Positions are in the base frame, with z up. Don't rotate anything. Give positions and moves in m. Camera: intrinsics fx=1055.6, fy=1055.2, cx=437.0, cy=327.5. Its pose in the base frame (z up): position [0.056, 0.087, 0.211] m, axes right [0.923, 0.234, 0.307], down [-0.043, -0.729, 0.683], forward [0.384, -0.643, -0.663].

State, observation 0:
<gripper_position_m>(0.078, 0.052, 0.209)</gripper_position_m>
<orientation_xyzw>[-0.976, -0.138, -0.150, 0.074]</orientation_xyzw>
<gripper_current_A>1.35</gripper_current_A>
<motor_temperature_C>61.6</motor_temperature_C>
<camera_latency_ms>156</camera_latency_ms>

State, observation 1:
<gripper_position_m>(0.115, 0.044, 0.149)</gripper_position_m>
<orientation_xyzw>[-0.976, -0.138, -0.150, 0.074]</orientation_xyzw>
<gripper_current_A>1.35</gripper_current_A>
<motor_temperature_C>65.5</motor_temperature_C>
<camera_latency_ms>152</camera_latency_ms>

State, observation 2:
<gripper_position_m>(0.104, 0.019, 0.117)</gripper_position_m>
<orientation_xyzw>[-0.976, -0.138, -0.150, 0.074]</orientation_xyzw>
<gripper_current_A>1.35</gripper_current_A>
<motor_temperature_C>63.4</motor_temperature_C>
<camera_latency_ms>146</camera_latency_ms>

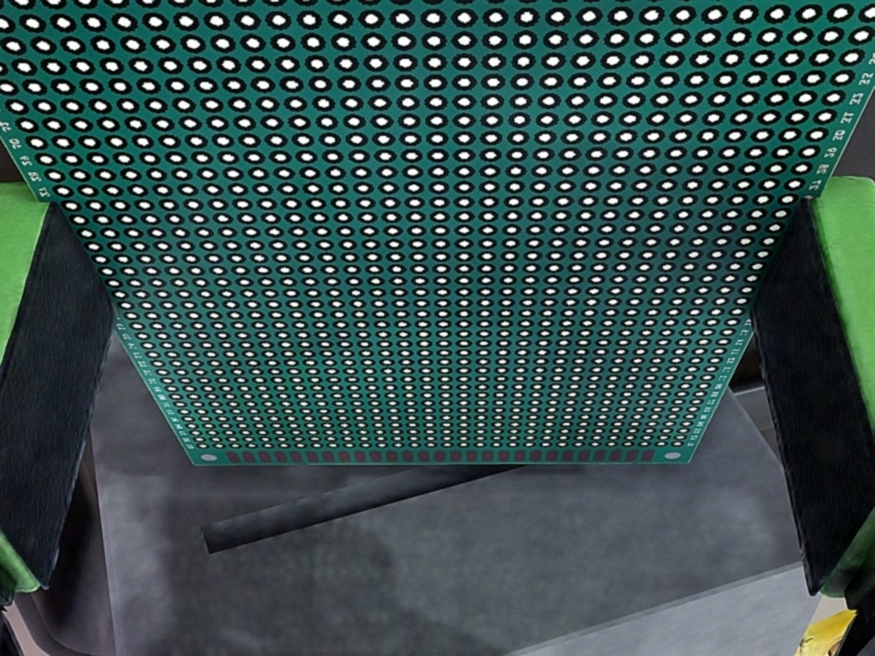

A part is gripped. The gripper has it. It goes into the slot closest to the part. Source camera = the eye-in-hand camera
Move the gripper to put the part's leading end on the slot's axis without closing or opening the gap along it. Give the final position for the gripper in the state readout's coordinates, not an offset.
(0.106, 0.020, 0.110)
